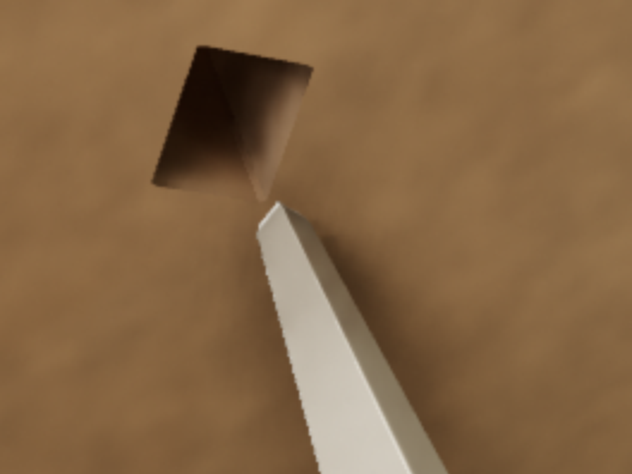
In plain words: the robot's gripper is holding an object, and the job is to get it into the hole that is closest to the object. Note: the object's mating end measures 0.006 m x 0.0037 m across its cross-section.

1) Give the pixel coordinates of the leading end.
(280, 219)

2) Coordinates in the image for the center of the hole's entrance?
(232, 125)

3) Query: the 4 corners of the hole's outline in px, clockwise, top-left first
(197, 44), (314, 66), (265, 203), (150, 185)

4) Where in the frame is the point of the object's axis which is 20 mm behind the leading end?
(361, 422)

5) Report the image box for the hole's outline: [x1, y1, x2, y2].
[150, 44, 314, 203]

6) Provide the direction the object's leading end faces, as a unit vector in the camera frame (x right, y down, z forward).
[-0.26, -0.34, 0.90]

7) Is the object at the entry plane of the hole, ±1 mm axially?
yes

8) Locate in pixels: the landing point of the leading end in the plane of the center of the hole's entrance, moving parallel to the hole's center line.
(278, 214)

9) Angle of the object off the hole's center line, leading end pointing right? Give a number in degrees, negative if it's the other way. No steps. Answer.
0

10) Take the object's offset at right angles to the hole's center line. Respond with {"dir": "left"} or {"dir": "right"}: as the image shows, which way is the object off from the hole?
{"dir": "right"}

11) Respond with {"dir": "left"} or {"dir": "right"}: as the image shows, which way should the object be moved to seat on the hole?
{"dir": "left"}

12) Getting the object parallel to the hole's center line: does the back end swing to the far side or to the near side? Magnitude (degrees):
far side, 1°

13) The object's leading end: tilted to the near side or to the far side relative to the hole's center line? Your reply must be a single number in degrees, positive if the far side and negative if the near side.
1

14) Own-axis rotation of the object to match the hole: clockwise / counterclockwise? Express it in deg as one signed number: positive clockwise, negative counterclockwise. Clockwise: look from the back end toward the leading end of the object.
-21

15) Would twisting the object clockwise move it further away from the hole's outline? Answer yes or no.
Yes

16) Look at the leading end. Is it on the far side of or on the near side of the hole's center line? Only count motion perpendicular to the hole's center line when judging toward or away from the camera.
far side

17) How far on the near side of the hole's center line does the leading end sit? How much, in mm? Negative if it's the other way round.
-7.7
